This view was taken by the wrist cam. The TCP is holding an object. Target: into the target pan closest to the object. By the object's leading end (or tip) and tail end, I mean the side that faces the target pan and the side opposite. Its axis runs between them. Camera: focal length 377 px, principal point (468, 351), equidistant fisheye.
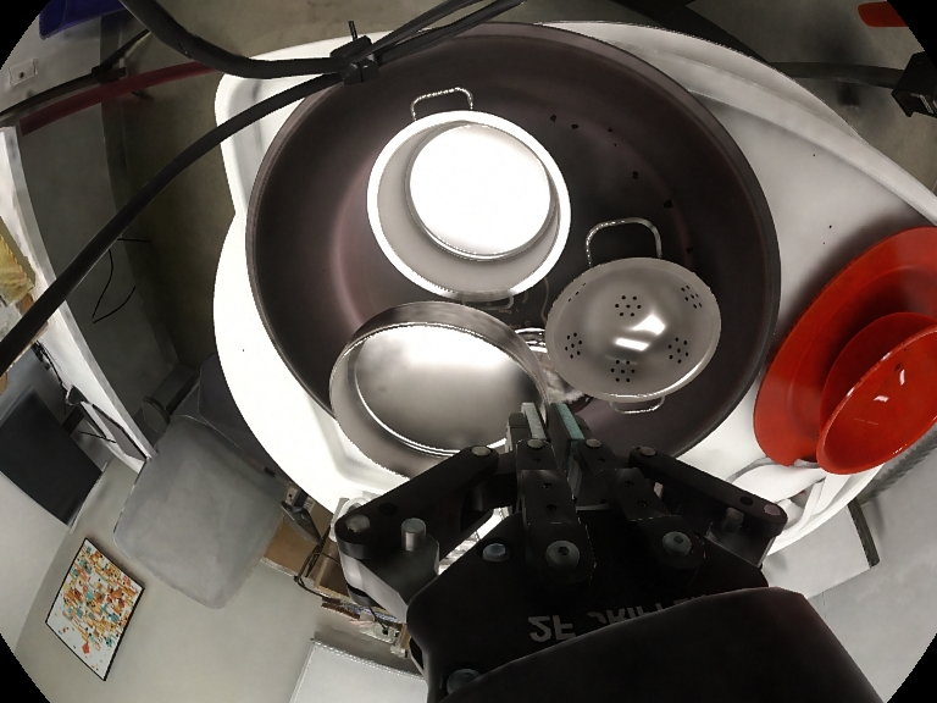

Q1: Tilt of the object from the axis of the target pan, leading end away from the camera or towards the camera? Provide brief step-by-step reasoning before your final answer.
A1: If it were straight, the object would be seen about 50° from end-on
It's seen about 42° from end-on
Its tail end leans 50 - 42 = 8° towards the camera, so its leading end points away from the camera
=> Away
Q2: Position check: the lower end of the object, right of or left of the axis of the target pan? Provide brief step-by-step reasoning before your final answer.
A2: Leading end at (442, 390), target pan at (489, 350)
Gap along the axis ≈ 34.1 mm
Pushed straight in, it lands at (459, 344)
Its miss has a component of 29.7 px left
Scale that way ≈ 1.88 px/mm
Offset = 29.7 / 1.88 = 15.8 mm
=> Left
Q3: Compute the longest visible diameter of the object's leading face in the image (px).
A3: 196 px
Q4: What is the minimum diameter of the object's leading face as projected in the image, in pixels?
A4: 149 px
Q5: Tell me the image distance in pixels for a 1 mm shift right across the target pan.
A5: 1.9
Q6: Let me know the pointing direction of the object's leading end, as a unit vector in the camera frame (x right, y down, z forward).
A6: [0.11, -0.56, 0.82]
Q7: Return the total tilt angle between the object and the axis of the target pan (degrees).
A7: 9 degrees
